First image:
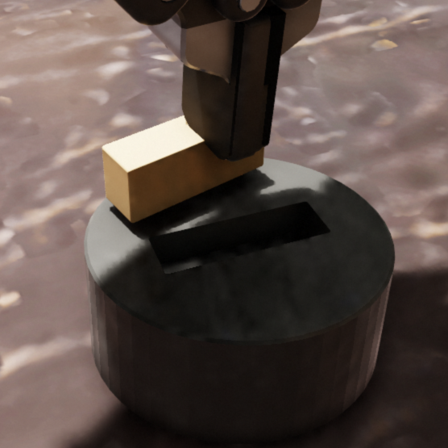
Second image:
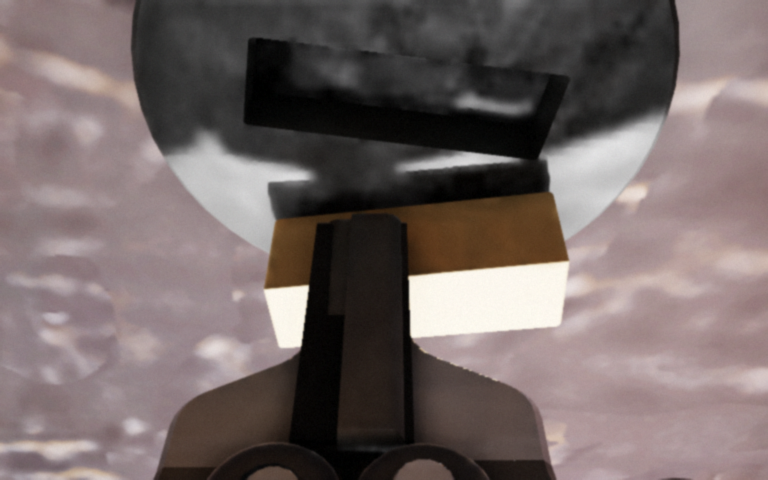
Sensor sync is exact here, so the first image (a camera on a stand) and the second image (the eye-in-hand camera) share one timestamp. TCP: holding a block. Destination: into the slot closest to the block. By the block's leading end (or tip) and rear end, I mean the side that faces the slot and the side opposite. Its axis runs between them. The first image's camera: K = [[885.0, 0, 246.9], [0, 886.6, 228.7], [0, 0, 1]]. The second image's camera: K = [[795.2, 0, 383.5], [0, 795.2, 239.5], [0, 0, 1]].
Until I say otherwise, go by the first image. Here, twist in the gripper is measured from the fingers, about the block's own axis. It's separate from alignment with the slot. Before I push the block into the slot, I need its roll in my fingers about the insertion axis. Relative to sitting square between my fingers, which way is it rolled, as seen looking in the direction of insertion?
Counterclockwise
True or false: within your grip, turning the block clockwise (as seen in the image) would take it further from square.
False
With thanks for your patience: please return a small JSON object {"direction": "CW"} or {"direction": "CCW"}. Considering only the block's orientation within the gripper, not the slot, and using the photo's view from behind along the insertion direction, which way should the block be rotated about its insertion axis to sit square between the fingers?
{"direction": "CW"}
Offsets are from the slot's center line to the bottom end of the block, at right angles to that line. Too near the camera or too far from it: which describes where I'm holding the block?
Too far from it.
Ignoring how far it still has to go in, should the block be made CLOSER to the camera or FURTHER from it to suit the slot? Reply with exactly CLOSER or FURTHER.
CLOSER
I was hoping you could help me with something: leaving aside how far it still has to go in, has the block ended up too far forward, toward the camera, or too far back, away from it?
back
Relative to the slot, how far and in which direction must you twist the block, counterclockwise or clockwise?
Twist it 15° clockwise.
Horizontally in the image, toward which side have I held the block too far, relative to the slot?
The left.
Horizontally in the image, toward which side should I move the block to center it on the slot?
The right.
